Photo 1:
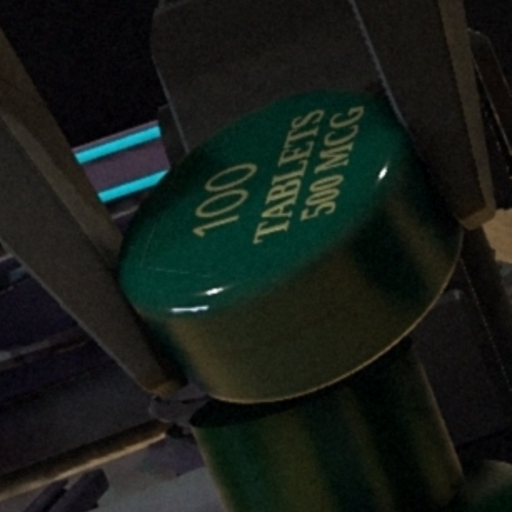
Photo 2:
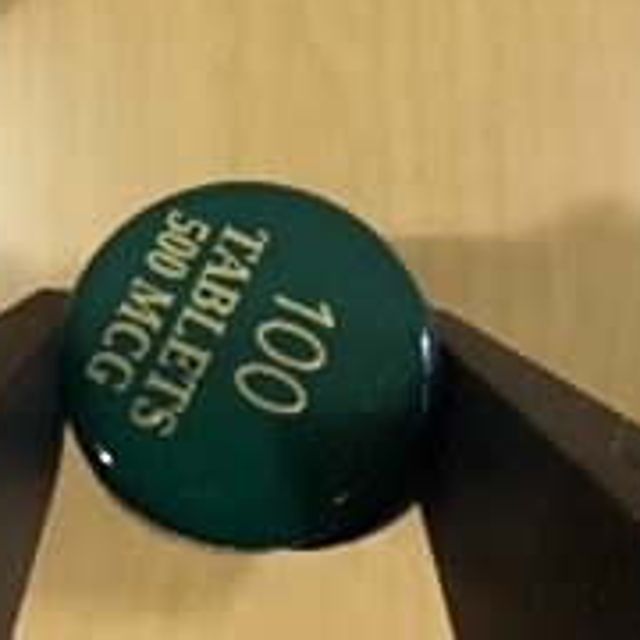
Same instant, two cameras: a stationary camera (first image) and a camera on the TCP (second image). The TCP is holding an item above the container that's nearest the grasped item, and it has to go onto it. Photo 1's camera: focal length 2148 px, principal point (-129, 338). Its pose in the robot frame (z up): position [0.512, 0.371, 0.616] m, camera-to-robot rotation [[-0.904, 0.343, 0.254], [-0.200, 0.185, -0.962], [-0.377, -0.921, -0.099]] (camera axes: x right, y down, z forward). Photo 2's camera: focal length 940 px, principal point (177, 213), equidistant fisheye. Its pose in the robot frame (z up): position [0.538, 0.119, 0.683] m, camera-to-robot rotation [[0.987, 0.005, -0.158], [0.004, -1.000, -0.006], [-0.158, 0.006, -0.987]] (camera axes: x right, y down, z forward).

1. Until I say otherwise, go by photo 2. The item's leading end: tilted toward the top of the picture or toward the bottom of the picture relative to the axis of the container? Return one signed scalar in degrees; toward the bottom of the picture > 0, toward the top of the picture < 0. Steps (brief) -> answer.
Leading end at (238, 390)
10 mm back along its center line: (246, 369)
If it were straight, that would be at (229, 408)
The difference has a component of 37.1 px toward the top of the picture
At about 8.99 px/mm, that's 37.1 / 8.99 = 4.1 mm
Its rear end leans asin(4.1 / 10) = 24° that way, so its leading end points toward the bottom of the picture
So: +24

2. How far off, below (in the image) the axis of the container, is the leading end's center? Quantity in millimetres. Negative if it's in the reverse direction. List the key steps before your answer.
Leading end at (238, 390), container at (299, 442)
Gap along the axis ≈ 11.7 mm
Pushed straight on, it lands at (246, 373)
Its miss has a component of 67.5 px toward the top of the picture
Scale that way ≈ 7.39 px/mm
Offset = 67.5 / 7.39 = 9.1 mm
So: -9.1

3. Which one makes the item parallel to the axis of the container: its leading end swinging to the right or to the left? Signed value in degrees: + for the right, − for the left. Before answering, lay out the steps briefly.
Leading end at (238, 390)
10 mm back along its center line: (246, 369)
If it were straight, that would be at (229, 408)
The difference has a component of 15.3 px to the right
At about 9.17 px/mm, that's 15.3 / 9.17 = 1.7 mm
Its rear end leans asin(1.7 / 10) = 10° that way, so its leading end points to the left
So: +10
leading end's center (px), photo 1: (319, 291)
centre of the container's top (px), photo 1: (299, 381)
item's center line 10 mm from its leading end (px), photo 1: (281, 235)
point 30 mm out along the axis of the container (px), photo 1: (217, 170)
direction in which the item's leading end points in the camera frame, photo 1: [0.57, 0.69, 0.44]
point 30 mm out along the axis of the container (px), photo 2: (290, 514)
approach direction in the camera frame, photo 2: [0.16, -0.01, 0.99]
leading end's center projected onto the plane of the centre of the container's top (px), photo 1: (352, 376)

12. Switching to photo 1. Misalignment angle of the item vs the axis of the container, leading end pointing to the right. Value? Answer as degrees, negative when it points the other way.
+11

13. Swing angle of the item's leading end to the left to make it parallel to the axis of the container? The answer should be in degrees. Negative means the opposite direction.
+11
